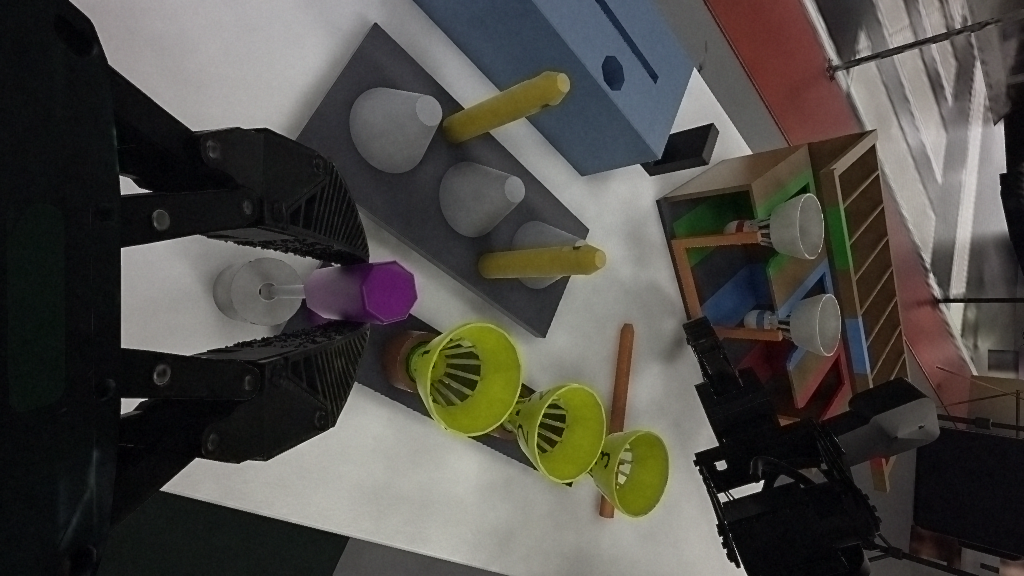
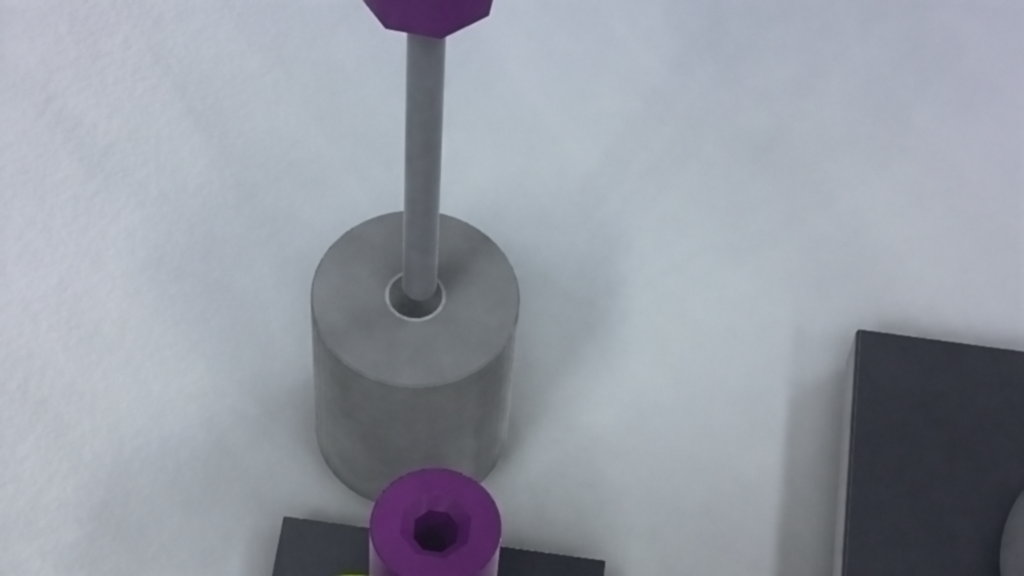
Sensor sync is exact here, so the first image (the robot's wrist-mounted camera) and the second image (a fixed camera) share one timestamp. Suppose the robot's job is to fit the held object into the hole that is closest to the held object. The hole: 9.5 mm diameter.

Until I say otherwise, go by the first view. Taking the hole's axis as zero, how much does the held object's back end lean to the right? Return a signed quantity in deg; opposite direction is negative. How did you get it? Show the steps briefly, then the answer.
Leading end at (273, 291)
50 mm back along its center line: (303, 291)
If it were straight, that would be at (304, 291)
The difference has a component of 1.2 px to the left
At about 2.21 px/mm, that's 1.2 / 2.21 = 0.5 mm
Its back end leans asin(0.5 / 50) = 1° that way, so its leading end points to the right
So: -1
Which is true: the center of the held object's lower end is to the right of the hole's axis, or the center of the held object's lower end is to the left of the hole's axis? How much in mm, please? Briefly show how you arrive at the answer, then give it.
Leading end at (273, 291), hole at (268, 291)
Gap along the axis ≈ 4.1 mm
Pushed straight in, it lands at (271, 291)
Its miss has a component of 3.1 px to the right
Scale that way ≈ 1.97 px/mm
Offset = 3.1 / 1.97 = 1.6 mm
So: right, 1.6 mm
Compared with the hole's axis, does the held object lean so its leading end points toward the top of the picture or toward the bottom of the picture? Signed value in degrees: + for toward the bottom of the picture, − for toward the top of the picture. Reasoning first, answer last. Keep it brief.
Leading end at (273, 291)
50 mm back along its center line: (303, 291)
If it were straight, that would be at (304, 291)
The difference has a component of 0.1 px toward the top of the picture
At about 2.16 px/mm, that's 0.1 / 2.16 = 0.0 mm
Its back end leans asin(0.0 / 50) = 0° that way
So: 0
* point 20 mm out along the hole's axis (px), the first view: (279, 291)
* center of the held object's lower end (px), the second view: (419, 289)
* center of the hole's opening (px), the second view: (415, 295)
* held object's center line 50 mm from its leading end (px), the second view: (424, 118)
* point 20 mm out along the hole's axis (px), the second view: (417, 232)
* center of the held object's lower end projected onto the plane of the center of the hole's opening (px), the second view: (418, 302)
